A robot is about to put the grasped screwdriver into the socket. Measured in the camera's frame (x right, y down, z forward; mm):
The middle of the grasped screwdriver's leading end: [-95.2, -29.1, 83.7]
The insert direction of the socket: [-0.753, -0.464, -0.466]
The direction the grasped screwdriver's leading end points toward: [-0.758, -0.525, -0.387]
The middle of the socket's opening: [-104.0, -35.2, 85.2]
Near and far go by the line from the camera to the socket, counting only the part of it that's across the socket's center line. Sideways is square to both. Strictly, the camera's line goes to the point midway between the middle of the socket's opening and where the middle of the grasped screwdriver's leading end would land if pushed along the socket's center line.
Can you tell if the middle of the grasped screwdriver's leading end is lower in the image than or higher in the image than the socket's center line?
lower
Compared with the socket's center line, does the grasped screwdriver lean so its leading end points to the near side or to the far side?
far side
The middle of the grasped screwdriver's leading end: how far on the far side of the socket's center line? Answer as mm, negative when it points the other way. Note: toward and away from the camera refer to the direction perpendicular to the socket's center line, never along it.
-6.1
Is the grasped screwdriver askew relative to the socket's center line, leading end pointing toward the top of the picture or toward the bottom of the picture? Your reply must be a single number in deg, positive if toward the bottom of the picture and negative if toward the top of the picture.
-4
